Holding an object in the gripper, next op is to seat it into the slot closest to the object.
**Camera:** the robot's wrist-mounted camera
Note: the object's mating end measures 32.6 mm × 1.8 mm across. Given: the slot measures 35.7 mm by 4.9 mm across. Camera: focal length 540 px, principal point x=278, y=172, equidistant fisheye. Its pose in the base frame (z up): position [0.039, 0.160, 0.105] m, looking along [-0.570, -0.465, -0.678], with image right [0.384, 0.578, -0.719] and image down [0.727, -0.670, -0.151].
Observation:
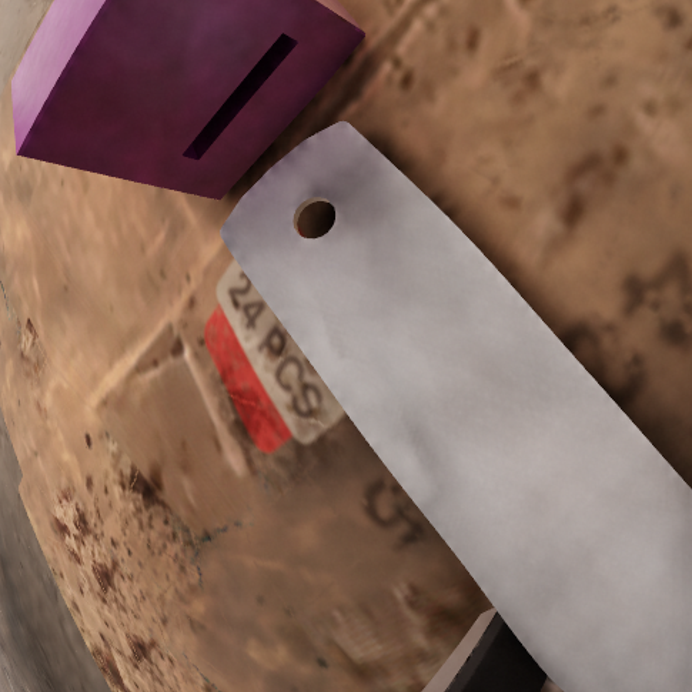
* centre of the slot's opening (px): x=237, y=100
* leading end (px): x=276, y=166
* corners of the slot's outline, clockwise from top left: x=282, y=33, x=299, y=42, x=198, y=160, x=181, y=155
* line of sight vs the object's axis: 51°
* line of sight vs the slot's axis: 47°
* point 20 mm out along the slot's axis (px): x=273, y=169
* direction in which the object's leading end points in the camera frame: [-0.50, -0.61, 0.62]
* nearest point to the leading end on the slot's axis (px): x=268, y=160
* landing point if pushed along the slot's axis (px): x=244, y=107

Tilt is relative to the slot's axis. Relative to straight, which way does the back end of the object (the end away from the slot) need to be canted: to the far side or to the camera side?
Far side

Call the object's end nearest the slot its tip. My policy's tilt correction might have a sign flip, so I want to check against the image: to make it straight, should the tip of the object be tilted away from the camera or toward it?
The tip should be tilted toward the camera.

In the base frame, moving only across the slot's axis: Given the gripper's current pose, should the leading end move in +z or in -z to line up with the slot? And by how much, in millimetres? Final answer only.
+z, 3 mm

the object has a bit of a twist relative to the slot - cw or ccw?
cw

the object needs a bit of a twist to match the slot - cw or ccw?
ccw

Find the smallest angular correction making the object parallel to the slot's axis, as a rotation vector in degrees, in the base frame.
[0, -2, -10]

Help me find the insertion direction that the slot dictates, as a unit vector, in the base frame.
[-1.00, 0.00, 0.00]

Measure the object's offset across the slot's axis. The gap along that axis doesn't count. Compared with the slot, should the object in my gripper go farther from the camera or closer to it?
It should go closer to the camera.

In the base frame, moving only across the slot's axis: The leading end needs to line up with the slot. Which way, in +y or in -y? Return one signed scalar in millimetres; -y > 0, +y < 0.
-1

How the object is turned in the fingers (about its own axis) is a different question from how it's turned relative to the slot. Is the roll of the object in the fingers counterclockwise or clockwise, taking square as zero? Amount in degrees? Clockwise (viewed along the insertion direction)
clockwise, 22°

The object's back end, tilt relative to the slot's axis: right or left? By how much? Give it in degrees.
right, 9°

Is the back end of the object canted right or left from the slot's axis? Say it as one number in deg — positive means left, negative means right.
-9
